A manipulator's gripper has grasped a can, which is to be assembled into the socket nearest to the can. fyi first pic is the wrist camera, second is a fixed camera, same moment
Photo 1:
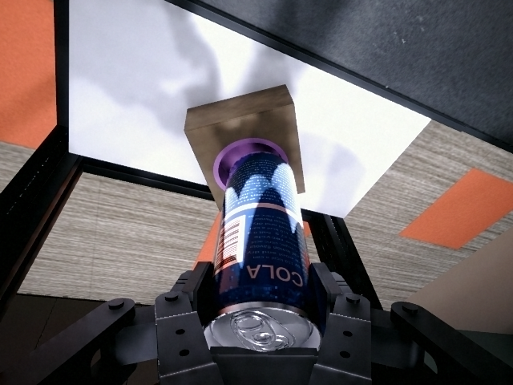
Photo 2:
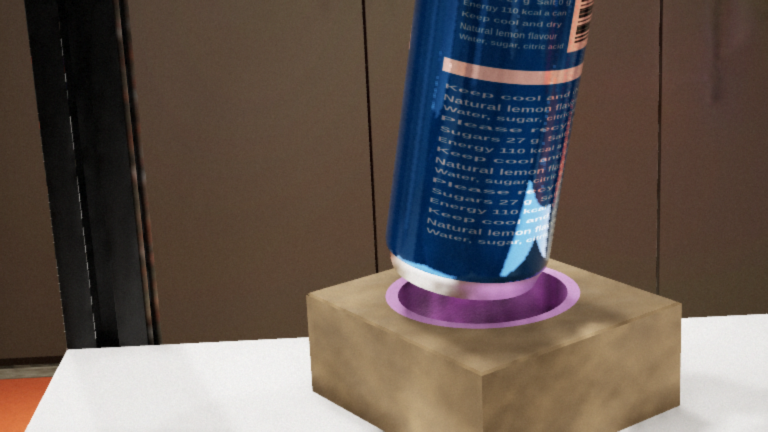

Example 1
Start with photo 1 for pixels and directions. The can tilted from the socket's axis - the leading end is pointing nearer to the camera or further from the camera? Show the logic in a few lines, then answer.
If it were straight, the can would be seen about 40° from end-on
It's seen about 32° from end-on
Its tail end leans 40 - 32 = 8° nearer to the camera, so its leading end points further from the camera
=> further
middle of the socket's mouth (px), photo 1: (251, 170)
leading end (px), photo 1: (260, 176)
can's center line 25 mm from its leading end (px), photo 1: (260, 194)
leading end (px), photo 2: (463, 270)
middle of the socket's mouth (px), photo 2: (482, 292)
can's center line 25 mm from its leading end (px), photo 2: (474, 197)
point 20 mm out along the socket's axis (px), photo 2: (480, 233)
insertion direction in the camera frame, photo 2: [0.05, 0.95, 0.29]
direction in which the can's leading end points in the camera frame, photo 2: [-0.12, 0.92, 0.36]
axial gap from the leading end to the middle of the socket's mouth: 8.9 mm
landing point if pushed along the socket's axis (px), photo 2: (464, 296)
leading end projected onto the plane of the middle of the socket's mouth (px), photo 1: (259, 169)
